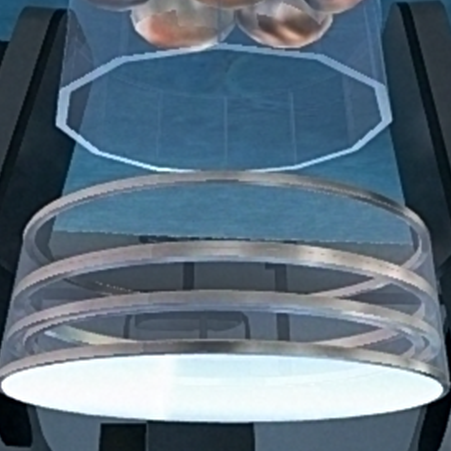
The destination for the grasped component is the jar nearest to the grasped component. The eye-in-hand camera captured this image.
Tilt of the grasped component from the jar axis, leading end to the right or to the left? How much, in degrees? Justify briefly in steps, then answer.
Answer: Leading end at (226, 249)
10 mm back along its center line: (226, 327)
If it were straight, that would be at (227, 328)
The difference has a component of 1.0 px to the left
At about 7.63 px/mm, that's 1.0 / 7.63 = 0.1 mm
Its tail end leans asin(0.1 / 10) = 1° that way, so its leading end points to the right
Final answer: Right, 1°

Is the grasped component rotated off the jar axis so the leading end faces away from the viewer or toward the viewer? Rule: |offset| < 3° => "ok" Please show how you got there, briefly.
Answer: If it were straight, the grasped component would be seen about 78° from end-on
It's seen about 73° from end-on
Its tail end leans 78 - 73 = 5° toward the viewer, so its leading end points away from the viewer
Final answer: Away

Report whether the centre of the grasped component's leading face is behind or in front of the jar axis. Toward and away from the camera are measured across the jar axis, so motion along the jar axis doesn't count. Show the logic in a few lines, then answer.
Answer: Leading end at (226, 249), jar at (223, 122)
Gap along the axis ≈ 16.7 mm
Pushed straight on, it lands at (225, 134)
Its miss has a component of 12.1 px away from the viewer
Scale that way ≈ 2.47 px/mm
Offset = 12.1 / 2.47 = 4.9 mm
Final answer: Behind

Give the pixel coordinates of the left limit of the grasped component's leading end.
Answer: (29, 248)

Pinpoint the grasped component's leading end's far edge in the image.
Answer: (226, 300)

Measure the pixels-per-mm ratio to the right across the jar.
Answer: 6.8

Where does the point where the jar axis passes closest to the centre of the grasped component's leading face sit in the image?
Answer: (224, 241)
